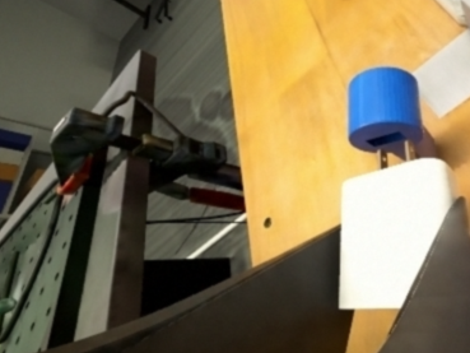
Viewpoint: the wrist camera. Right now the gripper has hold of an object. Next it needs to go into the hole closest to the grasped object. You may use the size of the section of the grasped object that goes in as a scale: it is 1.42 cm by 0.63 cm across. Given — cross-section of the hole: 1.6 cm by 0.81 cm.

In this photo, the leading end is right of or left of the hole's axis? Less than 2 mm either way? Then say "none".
Right
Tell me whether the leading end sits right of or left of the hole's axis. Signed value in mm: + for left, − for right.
-4
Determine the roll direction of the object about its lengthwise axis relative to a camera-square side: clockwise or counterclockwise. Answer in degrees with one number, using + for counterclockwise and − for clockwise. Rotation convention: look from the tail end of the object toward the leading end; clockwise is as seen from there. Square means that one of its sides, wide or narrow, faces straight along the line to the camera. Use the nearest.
25.5
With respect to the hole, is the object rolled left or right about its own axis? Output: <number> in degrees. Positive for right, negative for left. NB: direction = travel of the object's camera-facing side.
-1.8
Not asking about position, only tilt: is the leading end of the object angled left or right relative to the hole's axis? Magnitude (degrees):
0.5° left
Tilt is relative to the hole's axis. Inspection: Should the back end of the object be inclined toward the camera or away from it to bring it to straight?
The back end should be inclined 7.0° away from the camera.
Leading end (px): (395, 146)
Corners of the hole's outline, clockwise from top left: (364, 140), (399, 131), (407, 138), (374, 146)
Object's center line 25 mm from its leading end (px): (400, 204)
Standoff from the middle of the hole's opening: 3 mm
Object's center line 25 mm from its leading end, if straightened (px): (399, 206)
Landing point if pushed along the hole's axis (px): (394, 138)
